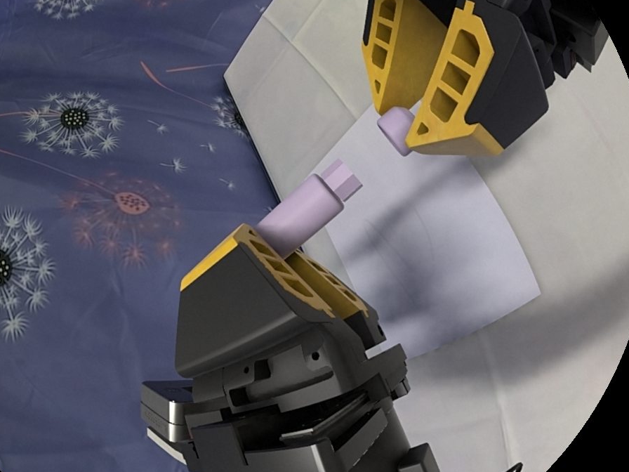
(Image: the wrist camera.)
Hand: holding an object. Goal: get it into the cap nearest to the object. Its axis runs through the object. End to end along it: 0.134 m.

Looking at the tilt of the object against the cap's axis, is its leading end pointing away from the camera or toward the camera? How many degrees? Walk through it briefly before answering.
If it were straight, the object would be seen about 97° from end-on
It's seen about 89° from end-on
Its tail end leans 97 - 89 = 8° toward the camera, so its leading end points away from the camera
Answer: 8° away
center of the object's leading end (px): (351, 171)
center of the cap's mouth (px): (389, 139)
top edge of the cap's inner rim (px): (377, 124)
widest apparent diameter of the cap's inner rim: 39 px
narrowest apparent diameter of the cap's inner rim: 2 px
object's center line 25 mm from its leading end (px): (310, 208)
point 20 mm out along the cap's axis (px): (357, 165)
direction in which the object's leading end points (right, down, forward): [0.70, -0.65, -0.29]

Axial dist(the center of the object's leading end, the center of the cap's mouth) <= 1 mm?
no
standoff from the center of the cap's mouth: 23.3 mm
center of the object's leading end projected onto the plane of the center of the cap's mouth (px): (391, 139)
